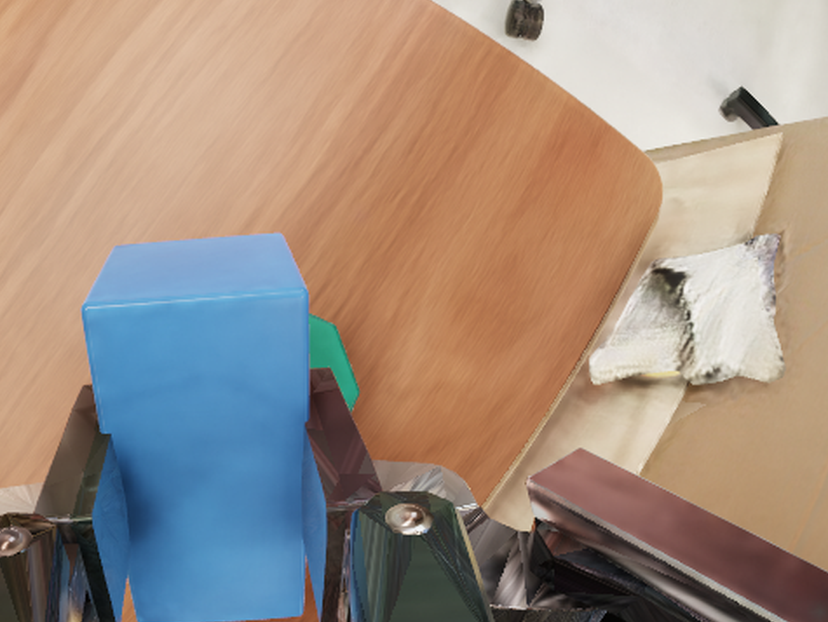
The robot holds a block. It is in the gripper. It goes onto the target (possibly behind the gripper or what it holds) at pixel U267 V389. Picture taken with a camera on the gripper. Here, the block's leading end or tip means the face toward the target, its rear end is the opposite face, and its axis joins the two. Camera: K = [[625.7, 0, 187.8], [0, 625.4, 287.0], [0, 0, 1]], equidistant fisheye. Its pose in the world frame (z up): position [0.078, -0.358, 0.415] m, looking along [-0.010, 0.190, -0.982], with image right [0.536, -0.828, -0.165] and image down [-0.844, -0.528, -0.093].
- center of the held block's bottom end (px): (209, 394)
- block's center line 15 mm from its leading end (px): (210, 438)
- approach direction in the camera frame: [0.17, 0.09, 0.98]
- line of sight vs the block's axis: 29°
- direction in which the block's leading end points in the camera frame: [0.03, -0.32, 0.95]

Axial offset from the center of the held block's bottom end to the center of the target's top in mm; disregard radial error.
Can't tell exactly when looking along the axis: roughly 10 to 24 mm. A side view would help.
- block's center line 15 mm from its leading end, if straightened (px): (197, 401)
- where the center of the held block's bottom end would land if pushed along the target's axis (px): (221, 387)

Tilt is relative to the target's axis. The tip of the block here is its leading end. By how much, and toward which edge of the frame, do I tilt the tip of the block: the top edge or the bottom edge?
24° toward the bottom edge

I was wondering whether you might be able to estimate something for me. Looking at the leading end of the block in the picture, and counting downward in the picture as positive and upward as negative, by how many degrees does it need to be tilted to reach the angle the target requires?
+24°

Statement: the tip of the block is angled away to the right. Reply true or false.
false

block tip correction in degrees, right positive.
7

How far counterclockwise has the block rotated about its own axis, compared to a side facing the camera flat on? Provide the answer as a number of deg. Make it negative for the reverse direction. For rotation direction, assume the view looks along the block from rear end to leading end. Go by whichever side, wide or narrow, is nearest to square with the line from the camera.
3

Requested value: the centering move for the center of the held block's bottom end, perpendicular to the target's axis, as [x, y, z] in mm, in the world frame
[5.1, -8.4, 0.0]
